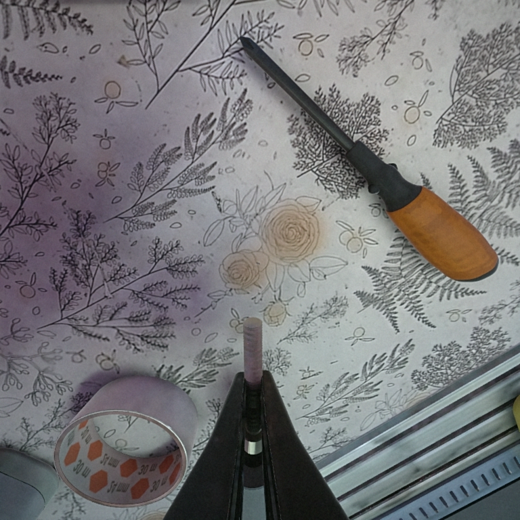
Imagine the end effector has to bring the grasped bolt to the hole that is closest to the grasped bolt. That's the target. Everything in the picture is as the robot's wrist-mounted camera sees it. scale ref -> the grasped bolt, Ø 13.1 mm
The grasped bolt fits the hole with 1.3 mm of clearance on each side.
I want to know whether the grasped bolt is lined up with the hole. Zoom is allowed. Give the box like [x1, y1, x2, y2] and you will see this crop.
[170, 320, 370, 520]
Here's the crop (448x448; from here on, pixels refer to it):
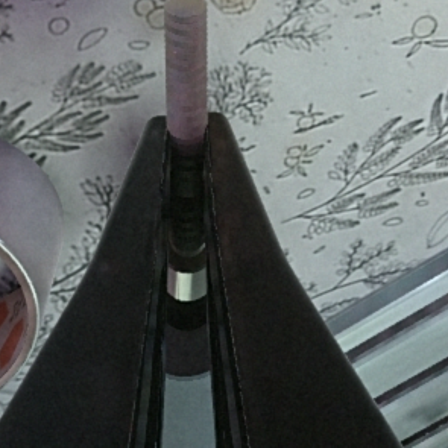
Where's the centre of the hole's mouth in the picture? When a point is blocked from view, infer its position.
[188, 286]
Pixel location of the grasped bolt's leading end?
[188, 265]
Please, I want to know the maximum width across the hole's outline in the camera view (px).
81 px
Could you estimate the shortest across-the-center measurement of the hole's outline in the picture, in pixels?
66 px
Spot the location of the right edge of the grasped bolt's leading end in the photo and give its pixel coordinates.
[218, 262]
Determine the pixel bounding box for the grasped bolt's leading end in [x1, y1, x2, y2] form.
[158, 233, 219, 303]
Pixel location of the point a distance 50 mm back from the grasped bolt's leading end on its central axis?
[186, 62]
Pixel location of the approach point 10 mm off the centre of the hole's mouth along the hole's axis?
[186, 253]
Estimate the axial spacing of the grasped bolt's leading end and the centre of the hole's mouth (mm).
14.5 mm
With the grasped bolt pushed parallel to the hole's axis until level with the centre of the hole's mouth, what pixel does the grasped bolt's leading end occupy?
[191, 316]
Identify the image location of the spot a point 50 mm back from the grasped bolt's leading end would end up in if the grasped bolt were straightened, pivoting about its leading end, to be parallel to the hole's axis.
[179, 63]
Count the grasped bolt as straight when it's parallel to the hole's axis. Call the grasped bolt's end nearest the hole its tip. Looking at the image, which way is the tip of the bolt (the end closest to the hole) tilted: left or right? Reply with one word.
left
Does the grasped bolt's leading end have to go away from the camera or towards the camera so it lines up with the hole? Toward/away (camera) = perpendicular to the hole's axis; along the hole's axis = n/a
away
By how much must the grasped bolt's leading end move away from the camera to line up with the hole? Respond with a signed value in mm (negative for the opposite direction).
+5.5
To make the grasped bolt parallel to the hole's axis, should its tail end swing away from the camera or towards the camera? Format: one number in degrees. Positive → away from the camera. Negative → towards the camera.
0
